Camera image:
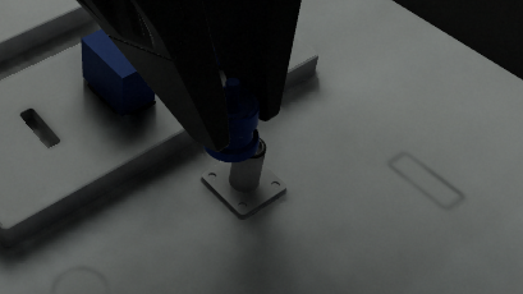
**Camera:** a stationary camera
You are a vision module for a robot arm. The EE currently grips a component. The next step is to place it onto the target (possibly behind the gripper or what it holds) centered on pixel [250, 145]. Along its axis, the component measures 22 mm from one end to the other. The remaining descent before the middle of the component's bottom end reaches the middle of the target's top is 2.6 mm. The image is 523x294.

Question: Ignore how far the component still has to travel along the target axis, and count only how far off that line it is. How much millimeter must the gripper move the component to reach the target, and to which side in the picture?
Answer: 5.2 mm to the right
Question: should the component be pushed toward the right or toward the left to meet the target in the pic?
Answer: toward the right
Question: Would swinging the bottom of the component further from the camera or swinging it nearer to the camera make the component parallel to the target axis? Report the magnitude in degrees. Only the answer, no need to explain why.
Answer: 1 degree further
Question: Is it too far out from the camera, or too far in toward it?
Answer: Too far in toward the camera, 2.9 mm.
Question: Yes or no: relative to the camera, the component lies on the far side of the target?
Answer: No
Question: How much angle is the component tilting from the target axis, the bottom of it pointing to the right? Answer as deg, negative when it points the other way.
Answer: +5
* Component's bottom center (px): (230, 143)
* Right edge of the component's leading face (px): (258, 147)
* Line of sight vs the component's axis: 43 degrees
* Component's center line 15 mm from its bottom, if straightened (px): (236, 103)
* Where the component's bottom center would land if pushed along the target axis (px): (229, 149)
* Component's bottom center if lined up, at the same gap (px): (251, 138)
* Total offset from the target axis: 5.9 mm
